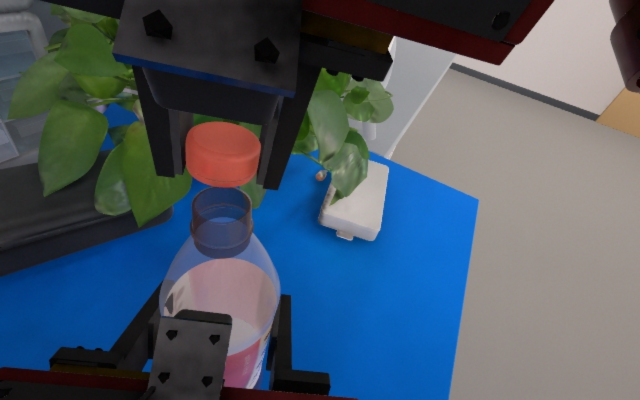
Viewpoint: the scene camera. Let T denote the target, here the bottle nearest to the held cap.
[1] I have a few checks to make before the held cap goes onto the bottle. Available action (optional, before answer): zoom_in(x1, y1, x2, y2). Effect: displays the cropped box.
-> zoom_in(150, 130, 280, 260)
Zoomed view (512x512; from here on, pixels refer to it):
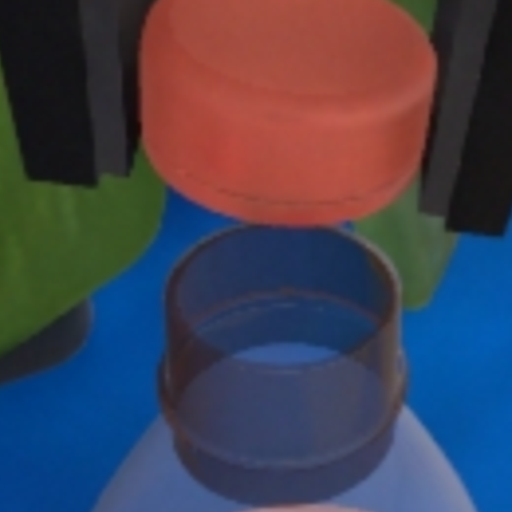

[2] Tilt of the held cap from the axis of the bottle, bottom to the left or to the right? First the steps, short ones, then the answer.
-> Bottom at [286, 145]
10 mm back along its center line: [292, 69]
If it were straight, that would be at [286, 70]
The difference has a component of 6.2 px to the right
At about 9.86 px/mm, that's 6.2 / 9.86 = 0.6 mm
Its upper end leans asin(0.6 / 10) = 3° that way, so its bottom points to the left
Final answer: left

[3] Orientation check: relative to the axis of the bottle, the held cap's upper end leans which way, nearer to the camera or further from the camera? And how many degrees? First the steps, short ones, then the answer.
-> If it were straight, the held cap would be seen about 52° from end-on
It's seen about 55° from end-on
Its upper end leans 55 - 52 = 3° further from the camera, so its bottom points nearer to the camera
Final answer: further, 3°

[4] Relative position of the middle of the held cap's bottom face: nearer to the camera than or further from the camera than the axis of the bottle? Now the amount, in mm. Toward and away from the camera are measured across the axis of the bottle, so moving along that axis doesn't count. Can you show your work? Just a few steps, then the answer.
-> Bottom at [286, 145], bottle at [286, 290]
Gap along the axis ≈ 11.3 mm
Pushed straight on, it lands at [286, 221]
Its miss has a component of 68.3 px further from the camera
Scale that way ≈ 5.92 px/mm
Offset = 68.3 / 5.92 = 11.5 mm
Final answer: further, 11.5 mm
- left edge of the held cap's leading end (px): [142, 133]
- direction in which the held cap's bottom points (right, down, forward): [-0.26, 0.75, 0.61]
